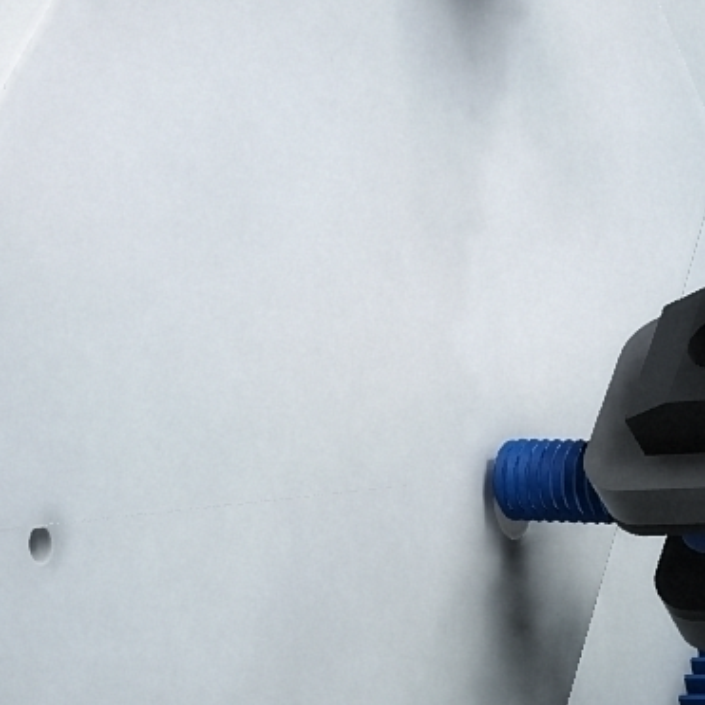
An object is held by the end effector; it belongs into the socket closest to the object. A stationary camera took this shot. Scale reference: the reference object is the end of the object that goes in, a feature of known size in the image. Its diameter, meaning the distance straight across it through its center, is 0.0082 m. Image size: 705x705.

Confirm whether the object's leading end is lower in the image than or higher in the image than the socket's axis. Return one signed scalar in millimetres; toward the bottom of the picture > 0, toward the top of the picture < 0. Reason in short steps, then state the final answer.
Leading end at (512,479), socket at (514,493)
Gap along the axis ≈ 1.7 mm
Pushed straight in, it lands at (498,480)
Its miss has a component of 14.4 px toward the top of the picture
Scale that way ≈ 9.92 px/mm
Offset = 14.4 / 9.92 = 1.5 mm
=> -1.5
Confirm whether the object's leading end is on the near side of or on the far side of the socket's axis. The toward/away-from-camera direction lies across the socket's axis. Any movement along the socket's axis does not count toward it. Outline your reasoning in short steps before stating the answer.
Leading end at (512,479), socket at (514,493)
Gap along the axis ≈ 1.7 mm
Pushed straight in, it lands at (498,480)
Its miss has a component of 15.5 px to the near side
Scale that way ≈ 4.38 px/mm
Offset = 15.5 / 4.38 = 3.5 mm
=> near side
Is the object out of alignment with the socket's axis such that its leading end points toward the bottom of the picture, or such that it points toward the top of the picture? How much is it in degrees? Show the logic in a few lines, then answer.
Leading end at (512,479)
10 mm back along its center line: (602,481)
If it were straight, that would be at (604,474)
The difference has a component of 7.0 px toward the bottom of the picture
At about 10.22 px/mm, that's 7.0 / 10.22 = 0.7 mm
Its rear end leans asin(0.7 / 10) = 4° that way, so its leading end points toward the top of the picture
=> up, 4°
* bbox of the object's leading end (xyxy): [492, 438, 532, 520]
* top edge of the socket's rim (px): (511,449)
